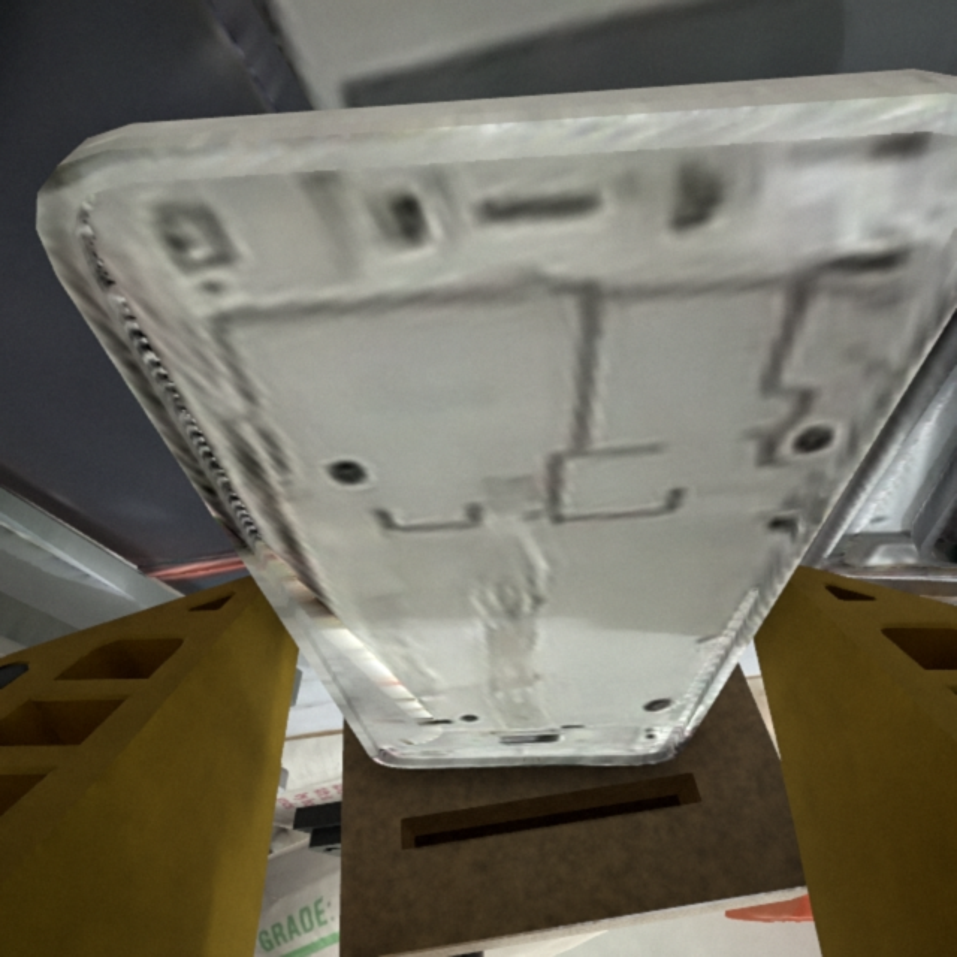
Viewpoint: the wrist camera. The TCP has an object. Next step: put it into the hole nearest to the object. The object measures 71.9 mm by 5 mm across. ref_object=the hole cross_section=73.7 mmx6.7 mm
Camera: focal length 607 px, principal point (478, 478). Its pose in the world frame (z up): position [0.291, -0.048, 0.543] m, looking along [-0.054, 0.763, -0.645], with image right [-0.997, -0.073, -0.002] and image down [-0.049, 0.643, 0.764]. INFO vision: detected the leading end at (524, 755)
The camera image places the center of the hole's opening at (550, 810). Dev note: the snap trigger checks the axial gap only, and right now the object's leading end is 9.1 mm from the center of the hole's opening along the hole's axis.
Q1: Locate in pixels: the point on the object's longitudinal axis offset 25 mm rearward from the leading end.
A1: (523, 719)
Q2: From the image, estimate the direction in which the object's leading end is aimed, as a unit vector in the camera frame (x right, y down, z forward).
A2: [0.06, 0.65, 0.76]
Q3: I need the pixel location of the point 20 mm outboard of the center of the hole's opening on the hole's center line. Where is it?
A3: (551, 789)
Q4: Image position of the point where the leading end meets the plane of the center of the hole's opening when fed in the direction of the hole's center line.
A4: (524, 765)
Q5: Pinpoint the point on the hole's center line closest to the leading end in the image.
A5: (550, 801)
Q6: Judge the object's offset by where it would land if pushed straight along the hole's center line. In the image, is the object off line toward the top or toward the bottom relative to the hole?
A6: Toward the top
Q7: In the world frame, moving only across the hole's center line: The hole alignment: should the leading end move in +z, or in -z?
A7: +z
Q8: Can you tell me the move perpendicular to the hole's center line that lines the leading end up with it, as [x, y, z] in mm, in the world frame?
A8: [-5.6, -0.8, 10.3]
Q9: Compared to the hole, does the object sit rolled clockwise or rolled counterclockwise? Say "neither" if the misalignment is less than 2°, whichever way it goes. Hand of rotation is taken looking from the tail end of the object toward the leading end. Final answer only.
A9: Clockwise
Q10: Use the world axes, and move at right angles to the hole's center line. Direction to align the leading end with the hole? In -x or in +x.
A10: -x
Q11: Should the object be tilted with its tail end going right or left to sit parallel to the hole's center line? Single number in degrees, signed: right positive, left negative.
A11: -0.8
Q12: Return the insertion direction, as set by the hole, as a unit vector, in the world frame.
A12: [-0.15, 0.99, 0.00]
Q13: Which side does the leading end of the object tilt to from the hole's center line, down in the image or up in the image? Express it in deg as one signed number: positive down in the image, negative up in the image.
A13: 0.5
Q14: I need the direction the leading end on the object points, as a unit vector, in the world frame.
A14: [-0.14, 0.99, 0.01]
